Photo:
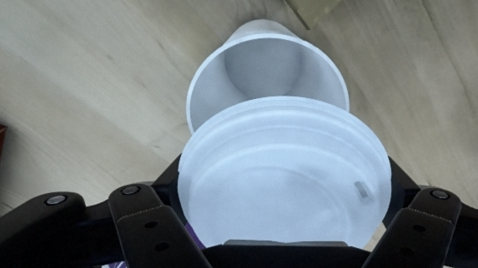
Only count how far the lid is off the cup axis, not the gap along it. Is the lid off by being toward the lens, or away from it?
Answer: Away from the lens, 13.7 mm.
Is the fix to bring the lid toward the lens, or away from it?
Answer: Toward the lens, 13.7 mm.
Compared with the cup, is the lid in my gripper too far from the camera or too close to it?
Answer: It's too far from the camera.
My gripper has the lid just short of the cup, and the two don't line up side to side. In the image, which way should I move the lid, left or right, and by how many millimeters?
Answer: Left, 2.4 mm
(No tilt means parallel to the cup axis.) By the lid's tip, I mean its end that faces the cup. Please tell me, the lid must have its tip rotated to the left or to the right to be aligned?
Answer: To the left.
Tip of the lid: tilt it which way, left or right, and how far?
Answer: 6° to the left
